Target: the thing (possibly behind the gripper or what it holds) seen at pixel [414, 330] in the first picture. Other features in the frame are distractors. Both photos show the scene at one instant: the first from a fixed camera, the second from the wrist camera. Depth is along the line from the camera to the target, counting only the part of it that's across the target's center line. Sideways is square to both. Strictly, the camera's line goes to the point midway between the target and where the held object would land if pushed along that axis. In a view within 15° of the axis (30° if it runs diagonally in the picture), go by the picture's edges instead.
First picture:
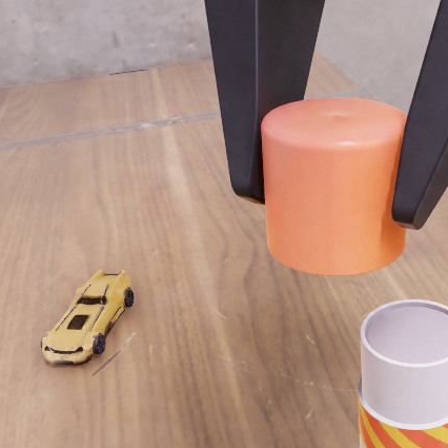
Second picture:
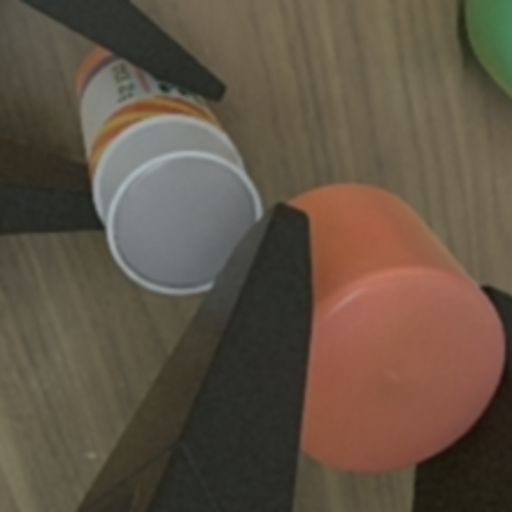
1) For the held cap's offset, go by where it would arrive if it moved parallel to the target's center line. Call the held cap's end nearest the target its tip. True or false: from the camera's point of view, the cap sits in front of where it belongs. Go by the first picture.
True

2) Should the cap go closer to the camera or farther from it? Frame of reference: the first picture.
Farther

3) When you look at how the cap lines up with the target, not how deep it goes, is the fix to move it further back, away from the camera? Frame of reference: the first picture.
Yes

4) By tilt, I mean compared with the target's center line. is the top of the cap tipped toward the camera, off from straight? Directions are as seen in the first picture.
no

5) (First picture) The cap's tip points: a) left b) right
a

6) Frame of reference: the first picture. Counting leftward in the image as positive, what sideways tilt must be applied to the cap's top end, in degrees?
3°

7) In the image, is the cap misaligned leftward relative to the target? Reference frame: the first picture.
Yes

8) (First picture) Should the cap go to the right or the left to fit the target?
It should go to the right.
